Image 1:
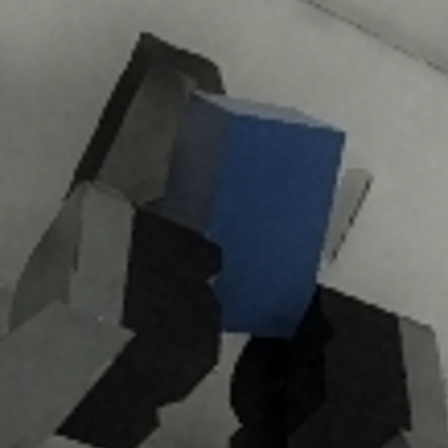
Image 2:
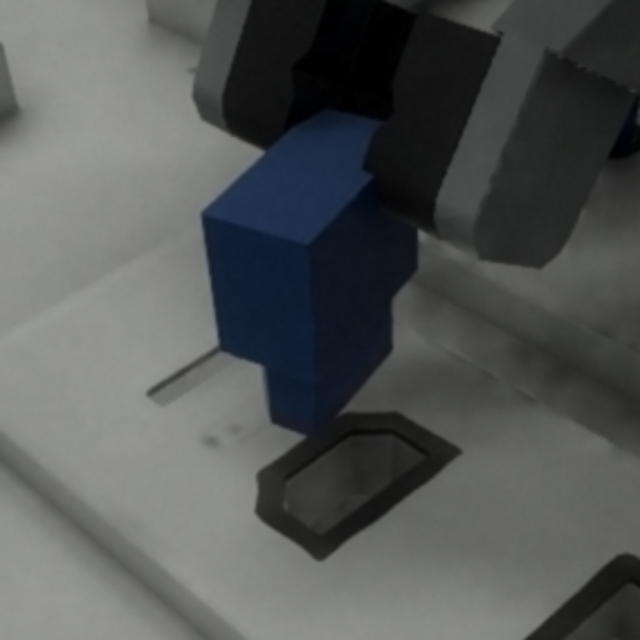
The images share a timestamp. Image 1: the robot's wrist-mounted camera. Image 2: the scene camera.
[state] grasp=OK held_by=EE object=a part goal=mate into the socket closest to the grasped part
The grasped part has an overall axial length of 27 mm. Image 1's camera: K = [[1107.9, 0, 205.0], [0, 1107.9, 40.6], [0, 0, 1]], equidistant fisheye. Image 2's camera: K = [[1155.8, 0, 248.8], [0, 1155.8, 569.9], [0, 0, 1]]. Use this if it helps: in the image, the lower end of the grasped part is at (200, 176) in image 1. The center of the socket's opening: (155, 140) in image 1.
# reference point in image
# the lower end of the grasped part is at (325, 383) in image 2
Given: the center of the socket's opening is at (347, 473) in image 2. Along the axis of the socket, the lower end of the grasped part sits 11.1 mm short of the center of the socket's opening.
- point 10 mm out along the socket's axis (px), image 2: (345, 410)
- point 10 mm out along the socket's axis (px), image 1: (171, 154)
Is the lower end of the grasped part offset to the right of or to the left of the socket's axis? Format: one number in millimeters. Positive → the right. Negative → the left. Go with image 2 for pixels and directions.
-2
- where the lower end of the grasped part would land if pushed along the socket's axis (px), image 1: (180, 159)
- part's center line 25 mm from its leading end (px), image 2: (313, 186)
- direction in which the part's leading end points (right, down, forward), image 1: [-0.25, -0.08, 0.97]
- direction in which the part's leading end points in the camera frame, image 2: [0.10, 0.64, 0.76]
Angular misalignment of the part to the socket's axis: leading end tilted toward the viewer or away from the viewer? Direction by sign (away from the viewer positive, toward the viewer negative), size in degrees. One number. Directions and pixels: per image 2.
-0.1
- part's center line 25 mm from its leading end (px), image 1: (263, 226)
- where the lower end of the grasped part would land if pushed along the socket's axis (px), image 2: (329, 453)
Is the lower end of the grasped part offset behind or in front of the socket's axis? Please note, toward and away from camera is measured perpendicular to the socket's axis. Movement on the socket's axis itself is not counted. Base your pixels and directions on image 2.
behind
